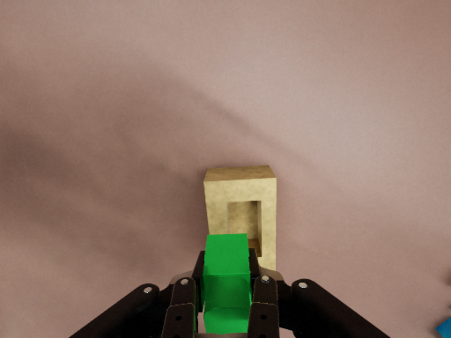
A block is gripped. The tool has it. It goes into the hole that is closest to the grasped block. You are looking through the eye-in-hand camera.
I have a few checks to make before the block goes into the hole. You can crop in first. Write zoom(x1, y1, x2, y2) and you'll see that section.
zoom(130, 150, 310, 330)
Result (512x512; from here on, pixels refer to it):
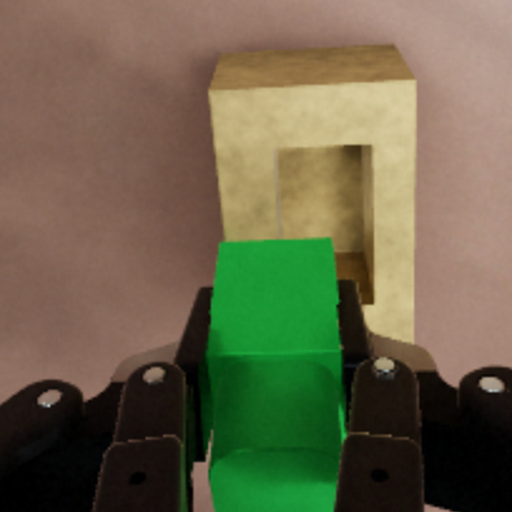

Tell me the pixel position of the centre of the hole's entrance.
(326, 230)

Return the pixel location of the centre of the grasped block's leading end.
(281, 321)

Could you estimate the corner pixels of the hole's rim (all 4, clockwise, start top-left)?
(272, 148), (372, 143), (375, 304), (284, 308)

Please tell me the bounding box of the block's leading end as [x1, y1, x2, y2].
[219, 236, 336, 393]

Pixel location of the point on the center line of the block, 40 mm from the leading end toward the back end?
(281, 459)

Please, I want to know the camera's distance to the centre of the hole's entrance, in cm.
20.8 cm

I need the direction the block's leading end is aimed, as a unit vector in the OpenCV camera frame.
[0.02, -0.40, 0.91]

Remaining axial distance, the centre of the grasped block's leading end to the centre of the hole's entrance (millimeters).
28.7 mm

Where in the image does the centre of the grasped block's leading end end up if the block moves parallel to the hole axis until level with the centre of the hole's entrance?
(282, 259)

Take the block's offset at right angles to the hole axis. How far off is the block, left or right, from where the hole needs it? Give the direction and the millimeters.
15.6 mm left

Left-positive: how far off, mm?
15.6 mm

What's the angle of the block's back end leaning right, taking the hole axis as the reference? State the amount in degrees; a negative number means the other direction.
0

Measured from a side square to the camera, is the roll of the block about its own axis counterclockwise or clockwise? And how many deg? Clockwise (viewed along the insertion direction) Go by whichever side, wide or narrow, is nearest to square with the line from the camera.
Counterclockwise, 3°

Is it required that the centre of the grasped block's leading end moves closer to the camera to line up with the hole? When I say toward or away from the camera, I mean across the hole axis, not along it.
Yes

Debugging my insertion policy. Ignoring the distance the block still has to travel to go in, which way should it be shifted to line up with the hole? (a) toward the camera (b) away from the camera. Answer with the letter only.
a

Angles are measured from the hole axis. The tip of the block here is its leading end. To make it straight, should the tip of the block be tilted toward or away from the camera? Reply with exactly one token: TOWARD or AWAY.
AWAY

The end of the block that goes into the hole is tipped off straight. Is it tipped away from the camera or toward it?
toward

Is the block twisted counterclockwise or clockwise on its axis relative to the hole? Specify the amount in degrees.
0°

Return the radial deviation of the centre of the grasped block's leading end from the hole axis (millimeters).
19.0 mm
